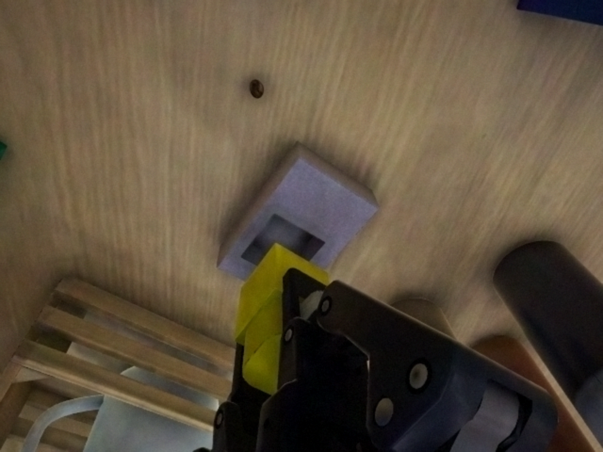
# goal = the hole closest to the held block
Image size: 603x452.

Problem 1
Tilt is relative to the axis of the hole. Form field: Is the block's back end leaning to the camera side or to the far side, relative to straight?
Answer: The back end leans 7° to the camera side.
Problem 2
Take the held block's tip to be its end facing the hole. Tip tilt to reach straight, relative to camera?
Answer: 7° toward the camera.
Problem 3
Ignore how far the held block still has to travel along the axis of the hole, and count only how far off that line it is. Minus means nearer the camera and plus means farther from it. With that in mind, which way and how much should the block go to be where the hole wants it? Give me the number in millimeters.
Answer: -3 mm
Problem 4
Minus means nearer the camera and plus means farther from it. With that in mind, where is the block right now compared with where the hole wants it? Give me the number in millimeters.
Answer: +3 mm
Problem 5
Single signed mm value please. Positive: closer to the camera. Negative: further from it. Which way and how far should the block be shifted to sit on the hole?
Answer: 3
